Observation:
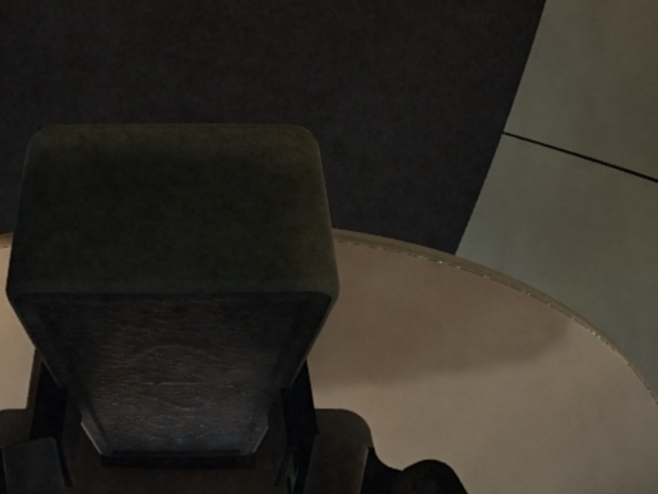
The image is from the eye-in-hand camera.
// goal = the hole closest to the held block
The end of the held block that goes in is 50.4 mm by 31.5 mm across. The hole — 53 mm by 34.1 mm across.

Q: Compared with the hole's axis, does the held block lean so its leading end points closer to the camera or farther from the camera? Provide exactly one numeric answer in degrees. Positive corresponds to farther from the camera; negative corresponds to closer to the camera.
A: 17.6
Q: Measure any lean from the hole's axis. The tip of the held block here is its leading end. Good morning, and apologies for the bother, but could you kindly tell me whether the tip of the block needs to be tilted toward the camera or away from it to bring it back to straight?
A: Toward
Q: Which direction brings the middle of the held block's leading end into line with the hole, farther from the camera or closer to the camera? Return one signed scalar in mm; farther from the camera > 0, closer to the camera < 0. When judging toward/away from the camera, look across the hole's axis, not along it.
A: -0.1
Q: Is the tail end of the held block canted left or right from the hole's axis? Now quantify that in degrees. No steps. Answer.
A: 2.3° left
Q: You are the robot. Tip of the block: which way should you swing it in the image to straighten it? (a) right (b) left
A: b
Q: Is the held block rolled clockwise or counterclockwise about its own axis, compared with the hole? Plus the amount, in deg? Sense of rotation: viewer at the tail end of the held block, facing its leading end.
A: 0.0°
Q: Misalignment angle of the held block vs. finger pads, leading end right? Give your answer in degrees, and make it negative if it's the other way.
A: 0.6
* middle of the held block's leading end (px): [176, 412]
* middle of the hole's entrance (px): [175, 425]
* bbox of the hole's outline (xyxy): [95, 382, 256, 469]
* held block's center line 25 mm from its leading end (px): [176, 392]
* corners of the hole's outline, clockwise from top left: [100, 382], [247, 386], [256, 469], [95, 466]
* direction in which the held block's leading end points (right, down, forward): [-0.04, 0.53, 0.84]
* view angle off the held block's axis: 14.4°
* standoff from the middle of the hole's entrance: 8.2 mm
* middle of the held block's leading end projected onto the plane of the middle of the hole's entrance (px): [174, 425]
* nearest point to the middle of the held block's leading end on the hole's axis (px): [177, 413]
